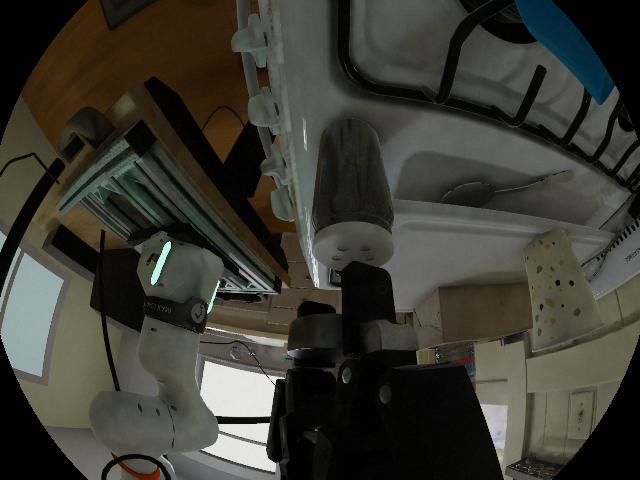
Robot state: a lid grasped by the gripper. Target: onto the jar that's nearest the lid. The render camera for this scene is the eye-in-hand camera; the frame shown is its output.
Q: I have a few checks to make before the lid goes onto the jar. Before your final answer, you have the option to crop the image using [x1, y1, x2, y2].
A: [290, 200, 470, 380]
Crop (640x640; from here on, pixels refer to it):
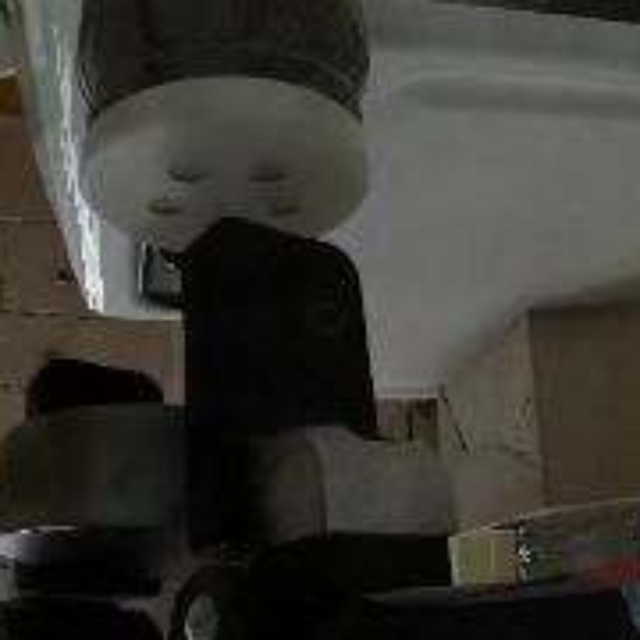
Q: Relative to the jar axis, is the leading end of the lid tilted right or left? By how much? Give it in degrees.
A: Left, 1°
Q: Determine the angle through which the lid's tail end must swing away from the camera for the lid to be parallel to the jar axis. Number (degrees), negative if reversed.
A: 6
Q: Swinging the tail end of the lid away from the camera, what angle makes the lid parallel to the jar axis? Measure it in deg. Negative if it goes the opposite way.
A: 6
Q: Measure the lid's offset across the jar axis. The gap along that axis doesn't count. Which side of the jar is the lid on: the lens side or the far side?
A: the far side
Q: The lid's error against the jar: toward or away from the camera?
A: Away
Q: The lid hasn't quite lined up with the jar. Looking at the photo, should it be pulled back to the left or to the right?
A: It should be pulled back to the right.
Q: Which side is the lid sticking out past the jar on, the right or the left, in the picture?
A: left
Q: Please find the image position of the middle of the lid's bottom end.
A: [165, 457]
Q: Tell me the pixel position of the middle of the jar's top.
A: [225, 198]
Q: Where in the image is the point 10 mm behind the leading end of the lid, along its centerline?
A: [163, 530]
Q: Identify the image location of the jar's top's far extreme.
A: [220, 258]
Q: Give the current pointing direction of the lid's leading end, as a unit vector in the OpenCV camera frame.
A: [0.06, -0.78, 0.62]
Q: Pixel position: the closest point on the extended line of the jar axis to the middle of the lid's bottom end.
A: [223, 440]
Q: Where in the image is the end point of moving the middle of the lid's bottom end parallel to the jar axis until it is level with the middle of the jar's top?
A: [174, 238]
